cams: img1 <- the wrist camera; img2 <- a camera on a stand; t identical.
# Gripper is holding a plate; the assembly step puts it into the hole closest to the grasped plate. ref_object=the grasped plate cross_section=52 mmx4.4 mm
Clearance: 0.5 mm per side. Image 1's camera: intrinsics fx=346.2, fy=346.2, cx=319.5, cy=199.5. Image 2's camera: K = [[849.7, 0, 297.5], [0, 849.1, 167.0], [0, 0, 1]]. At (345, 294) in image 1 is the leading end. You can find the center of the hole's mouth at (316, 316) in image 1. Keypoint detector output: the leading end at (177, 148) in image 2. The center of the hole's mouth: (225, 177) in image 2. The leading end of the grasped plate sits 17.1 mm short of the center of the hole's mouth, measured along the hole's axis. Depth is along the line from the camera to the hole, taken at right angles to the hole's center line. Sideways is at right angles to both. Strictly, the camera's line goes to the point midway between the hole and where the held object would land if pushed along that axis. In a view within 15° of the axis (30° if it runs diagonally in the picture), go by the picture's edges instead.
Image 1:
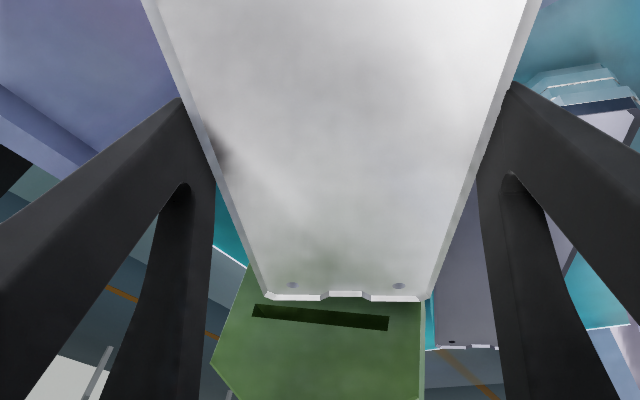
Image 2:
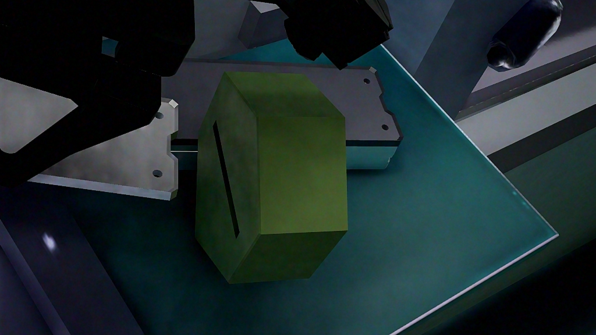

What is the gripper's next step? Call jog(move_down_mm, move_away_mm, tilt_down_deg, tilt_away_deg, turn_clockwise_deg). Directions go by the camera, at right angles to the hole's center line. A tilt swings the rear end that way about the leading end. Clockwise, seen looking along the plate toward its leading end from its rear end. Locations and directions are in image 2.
jog(11.8, -8.5, 9, -6, 10)
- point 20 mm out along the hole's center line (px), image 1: (300, 290)
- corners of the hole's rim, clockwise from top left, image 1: (255, 303), (389, 316), (388, 331), (250, 316)
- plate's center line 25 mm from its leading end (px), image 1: (344, 252)
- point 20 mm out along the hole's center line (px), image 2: (176, 178)
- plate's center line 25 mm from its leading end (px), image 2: (114, 138)
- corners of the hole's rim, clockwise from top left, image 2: (215, 118), (239, 233), (235, 239), (212, 126)
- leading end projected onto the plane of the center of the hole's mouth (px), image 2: (218, 148)
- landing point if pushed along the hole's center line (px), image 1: (355, 317)
